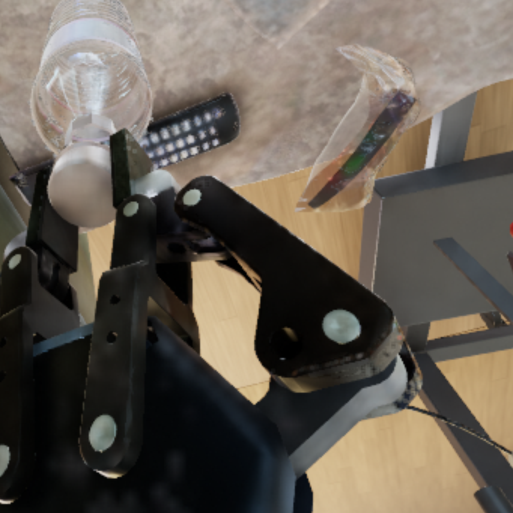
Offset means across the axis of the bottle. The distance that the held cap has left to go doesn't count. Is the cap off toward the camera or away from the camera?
toward the camera
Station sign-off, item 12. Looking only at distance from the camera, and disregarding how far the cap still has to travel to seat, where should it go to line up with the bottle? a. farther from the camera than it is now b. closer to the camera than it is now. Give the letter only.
a
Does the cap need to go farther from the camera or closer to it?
Farther from the camera, by 9.1 mm.
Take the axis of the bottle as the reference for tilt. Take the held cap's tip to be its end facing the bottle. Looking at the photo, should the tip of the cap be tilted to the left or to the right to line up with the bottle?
To the left.
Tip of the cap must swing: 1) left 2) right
1
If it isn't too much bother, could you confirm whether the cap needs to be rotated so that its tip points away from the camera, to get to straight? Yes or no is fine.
No
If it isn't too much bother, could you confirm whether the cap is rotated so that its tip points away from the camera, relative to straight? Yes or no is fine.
Yes
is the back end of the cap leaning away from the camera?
no
